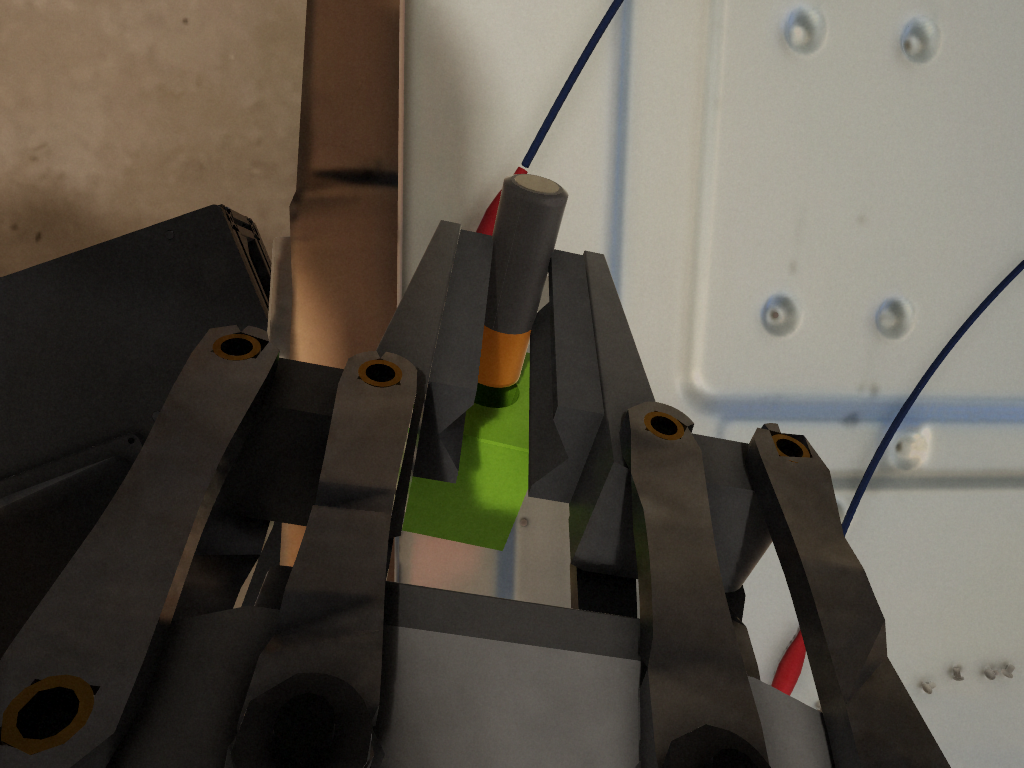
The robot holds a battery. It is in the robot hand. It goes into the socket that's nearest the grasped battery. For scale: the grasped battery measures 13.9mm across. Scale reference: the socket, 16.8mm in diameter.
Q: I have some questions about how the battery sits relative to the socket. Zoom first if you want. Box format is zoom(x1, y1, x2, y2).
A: zoom(350, 120, 670, 440)
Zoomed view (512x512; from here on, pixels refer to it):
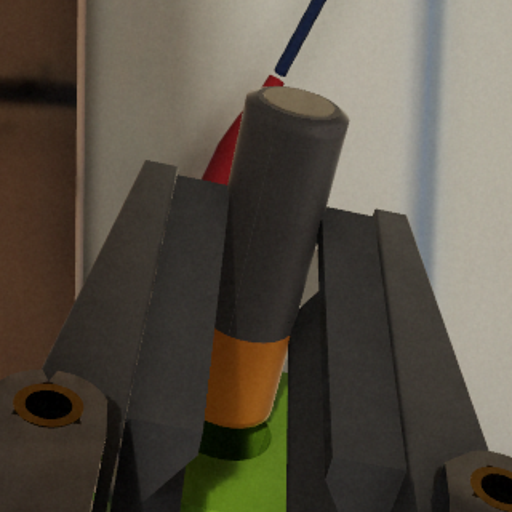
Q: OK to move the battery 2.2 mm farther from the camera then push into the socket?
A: Not yet. That move goes the wrong way. Tilt the battery's back end 3° right, pivoting on its leading end. Shift the battery 2.2 mm closer to the camera. Then guide it straight in.
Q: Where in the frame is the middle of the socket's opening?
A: (219,425)
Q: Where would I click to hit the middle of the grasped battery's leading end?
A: (225,410)
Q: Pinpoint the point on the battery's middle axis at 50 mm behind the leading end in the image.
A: (298,104)
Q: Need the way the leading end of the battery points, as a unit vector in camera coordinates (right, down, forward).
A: [-0.21, 0.79, 0.57]
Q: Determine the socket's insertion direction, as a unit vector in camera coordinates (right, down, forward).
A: [-0.27, 0.78, 0.57]
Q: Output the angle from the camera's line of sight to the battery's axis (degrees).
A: 55°
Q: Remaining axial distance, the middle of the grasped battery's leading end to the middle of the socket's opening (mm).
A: 1.7 mm
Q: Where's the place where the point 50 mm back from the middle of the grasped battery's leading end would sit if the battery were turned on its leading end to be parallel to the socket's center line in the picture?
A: (320,110)
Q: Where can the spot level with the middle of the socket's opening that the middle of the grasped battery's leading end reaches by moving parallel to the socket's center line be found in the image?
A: (223,418)
